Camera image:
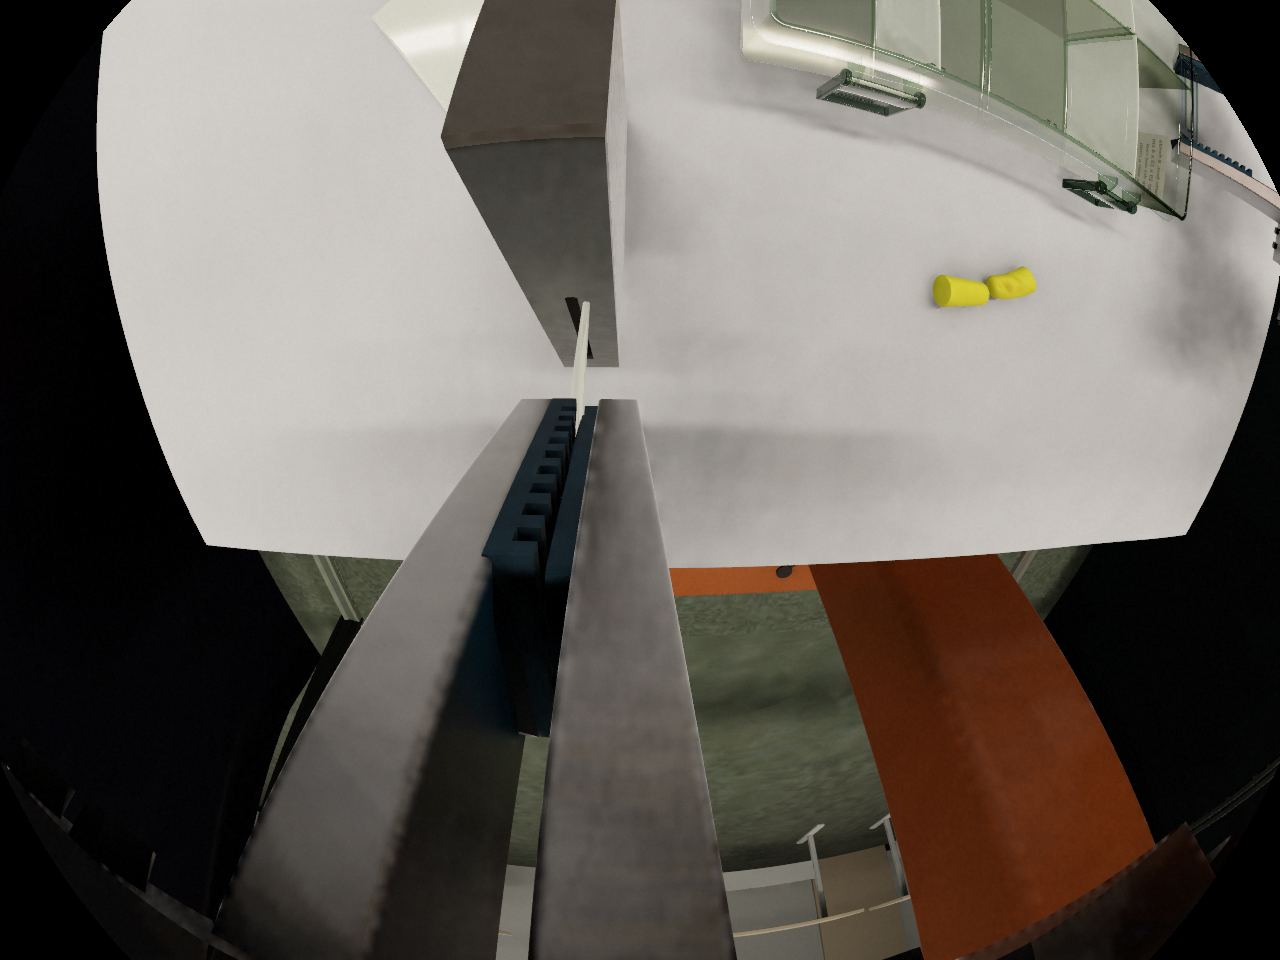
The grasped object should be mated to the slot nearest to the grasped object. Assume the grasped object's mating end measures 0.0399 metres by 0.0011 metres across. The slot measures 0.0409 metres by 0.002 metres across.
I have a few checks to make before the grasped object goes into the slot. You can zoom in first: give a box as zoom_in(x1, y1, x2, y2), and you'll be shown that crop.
zoom_in(460, 210, 690, 440)
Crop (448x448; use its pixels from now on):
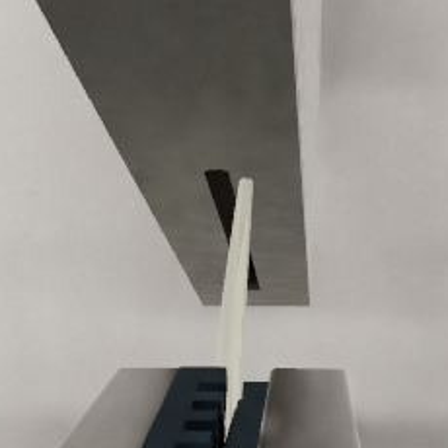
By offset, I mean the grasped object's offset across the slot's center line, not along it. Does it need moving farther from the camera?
Yes.
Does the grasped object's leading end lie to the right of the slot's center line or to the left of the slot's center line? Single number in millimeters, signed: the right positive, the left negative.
-0.6
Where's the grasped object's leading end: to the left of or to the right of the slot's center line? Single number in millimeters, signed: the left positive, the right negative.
+0.6
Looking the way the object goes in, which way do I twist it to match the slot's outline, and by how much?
Counterclockwise, 9°
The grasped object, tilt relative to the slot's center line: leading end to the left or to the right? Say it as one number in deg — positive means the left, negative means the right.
-1
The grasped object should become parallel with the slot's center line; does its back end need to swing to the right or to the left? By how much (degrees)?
1° right
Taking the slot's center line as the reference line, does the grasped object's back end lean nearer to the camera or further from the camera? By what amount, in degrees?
9° nearer
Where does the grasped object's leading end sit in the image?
[230, 278]
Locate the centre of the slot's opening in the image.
[237, 241]
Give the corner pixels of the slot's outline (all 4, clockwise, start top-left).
[203, 169], [227, 169], [260, 290], [244, 290]
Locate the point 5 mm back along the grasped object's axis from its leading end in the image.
[227, 326]
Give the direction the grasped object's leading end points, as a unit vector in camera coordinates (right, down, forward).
[0.01, -0.99, 0.15]
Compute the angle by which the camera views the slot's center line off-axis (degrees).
73
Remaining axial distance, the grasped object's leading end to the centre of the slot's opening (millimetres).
5.1 mm
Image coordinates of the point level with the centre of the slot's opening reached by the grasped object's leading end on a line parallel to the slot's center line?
[232, 228]
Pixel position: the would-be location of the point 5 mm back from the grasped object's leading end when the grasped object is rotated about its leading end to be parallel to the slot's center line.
[228, 328]
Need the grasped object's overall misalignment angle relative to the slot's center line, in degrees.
9
